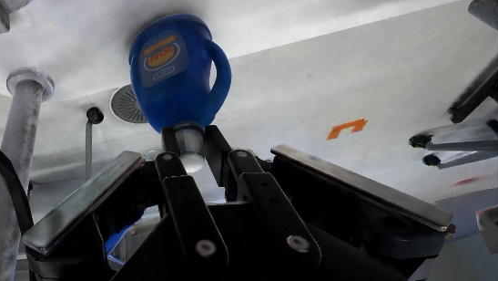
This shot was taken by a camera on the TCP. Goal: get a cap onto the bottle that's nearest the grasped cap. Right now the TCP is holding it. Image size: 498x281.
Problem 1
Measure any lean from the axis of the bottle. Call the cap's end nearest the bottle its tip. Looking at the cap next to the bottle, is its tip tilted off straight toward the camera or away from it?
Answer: Its tip is tilted off away from the camera.

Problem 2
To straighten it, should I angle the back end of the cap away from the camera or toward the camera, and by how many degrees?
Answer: Away from the camera, 12 degrees

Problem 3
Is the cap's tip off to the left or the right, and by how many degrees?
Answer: The right, 4°

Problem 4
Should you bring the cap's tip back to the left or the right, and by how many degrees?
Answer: The left, 4°

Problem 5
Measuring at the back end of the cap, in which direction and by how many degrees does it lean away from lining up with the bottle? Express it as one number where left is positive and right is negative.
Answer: +4°
